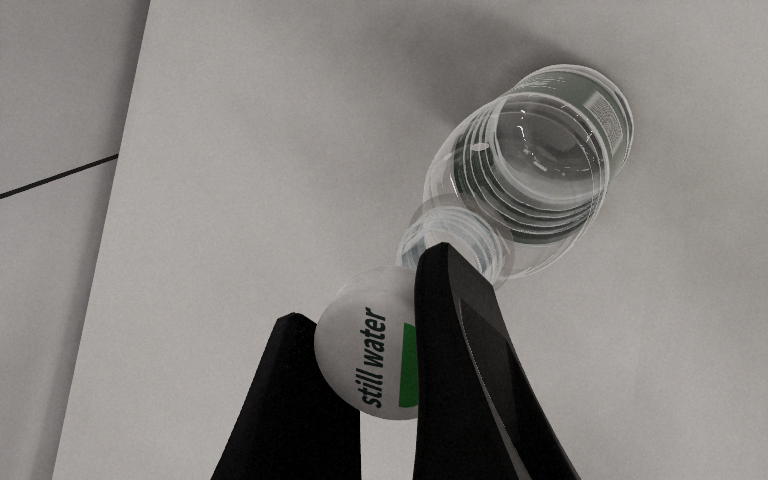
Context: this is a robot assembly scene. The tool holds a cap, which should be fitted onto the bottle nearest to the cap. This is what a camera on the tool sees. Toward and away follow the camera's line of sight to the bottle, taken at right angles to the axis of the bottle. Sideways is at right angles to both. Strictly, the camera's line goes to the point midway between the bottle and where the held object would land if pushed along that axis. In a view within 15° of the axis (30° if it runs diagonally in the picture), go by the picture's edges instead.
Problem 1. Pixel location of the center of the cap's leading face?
(399, 330)
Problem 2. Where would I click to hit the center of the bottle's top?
(437, 271)
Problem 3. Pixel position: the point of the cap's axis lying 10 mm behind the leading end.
(384, 354)
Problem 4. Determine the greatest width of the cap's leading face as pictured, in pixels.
145
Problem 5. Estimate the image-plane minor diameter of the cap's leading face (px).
117
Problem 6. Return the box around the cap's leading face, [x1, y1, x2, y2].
[332, 265, 470, 390]
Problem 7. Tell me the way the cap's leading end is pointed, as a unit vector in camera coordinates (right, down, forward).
[0.32, -0.40, 0.86]
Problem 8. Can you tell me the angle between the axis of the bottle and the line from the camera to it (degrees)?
32
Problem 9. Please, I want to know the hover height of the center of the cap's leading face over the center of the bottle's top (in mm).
36.4
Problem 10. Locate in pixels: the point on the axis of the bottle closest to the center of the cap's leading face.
(379, 335)
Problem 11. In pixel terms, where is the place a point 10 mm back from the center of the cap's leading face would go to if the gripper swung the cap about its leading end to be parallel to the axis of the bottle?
(379, 352)
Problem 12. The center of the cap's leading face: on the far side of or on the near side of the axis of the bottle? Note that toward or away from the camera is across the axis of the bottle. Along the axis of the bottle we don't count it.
near side
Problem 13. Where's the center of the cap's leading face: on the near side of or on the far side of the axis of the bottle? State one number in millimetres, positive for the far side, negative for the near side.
-4.8
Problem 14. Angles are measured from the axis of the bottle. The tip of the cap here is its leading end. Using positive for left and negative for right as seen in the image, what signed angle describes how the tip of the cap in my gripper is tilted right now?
6°
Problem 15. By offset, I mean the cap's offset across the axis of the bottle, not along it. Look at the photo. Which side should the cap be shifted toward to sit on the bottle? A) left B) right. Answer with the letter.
A
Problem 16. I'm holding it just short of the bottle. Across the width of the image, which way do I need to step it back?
To the left.
